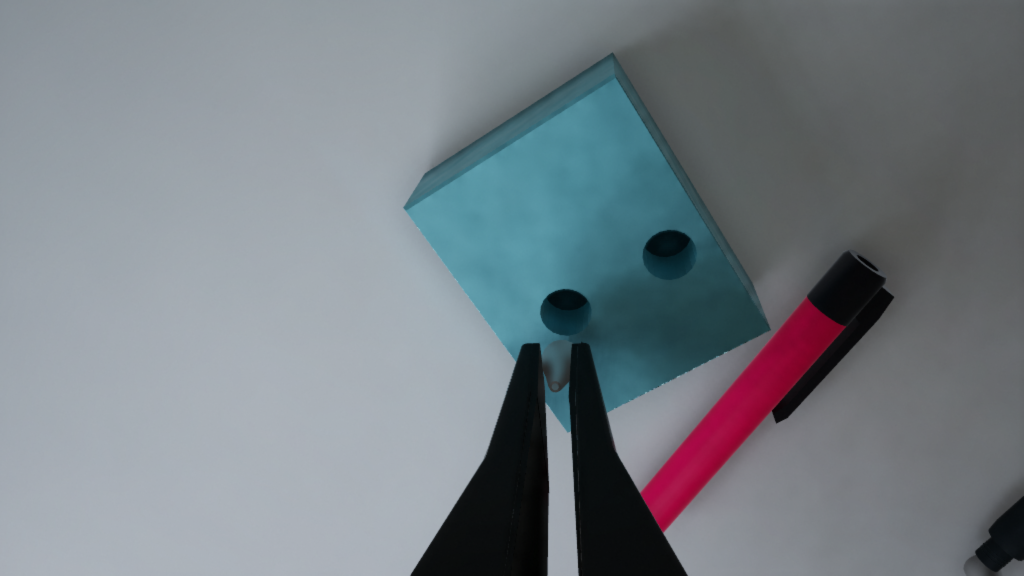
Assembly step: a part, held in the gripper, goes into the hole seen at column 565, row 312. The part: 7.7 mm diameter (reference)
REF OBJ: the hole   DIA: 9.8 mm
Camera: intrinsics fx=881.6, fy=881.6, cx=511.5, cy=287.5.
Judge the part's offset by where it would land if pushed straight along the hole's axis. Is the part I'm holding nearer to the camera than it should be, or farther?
It's farther than it should be.
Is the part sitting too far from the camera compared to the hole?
Yes
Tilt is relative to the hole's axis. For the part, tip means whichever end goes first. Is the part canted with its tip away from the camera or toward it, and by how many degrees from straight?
Tip away from the camera, 15°
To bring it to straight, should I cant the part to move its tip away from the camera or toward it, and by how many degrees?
Tip toward the camera, 15°
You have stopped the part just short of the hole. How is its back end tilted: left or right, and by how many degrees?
Left, 3°
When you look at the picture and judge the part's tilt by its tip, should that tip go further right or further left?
The tip should go further left.
